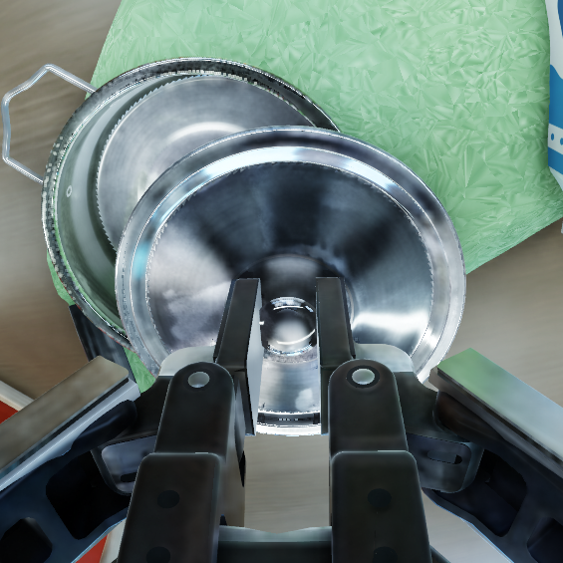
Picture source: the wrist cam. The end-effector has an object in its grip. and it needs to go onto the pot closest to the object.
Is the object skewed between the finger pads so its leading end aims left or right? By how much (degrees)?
0 deg

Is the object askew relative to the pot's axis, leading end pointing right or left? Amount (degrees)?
0 deg

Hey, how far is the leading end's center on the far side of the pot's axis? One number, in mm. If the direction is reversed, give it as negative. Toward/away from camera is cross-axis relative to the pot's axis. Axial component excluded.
9.9

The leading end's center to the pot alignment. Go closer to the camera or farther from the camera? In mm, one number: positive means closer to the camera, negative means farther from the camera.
9.9

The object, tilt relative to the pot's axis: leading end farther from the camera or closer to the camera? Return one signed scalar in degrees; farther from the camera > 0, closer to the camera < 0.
1

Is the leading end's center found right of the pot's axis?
yes

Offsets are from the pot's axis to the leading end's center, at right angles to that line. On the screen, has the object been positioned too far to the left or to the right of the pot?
It has been positioned too far to the right.

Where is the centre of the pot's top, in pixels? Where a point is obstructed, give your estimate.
(195, 235)

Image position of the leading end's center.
(289, 304)

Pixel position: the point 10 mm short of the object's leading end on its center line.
(288, 324)

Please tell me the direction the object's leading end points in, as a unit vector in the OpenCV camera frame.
[-0.02, -0.49, 0.87]

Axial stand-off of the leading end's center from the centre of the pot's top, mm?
6.6 mm

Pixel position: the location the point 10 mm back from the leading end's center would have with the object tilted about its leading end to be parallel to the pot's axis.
(287, 324)

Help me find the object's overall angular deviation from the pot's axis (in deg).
1 deg
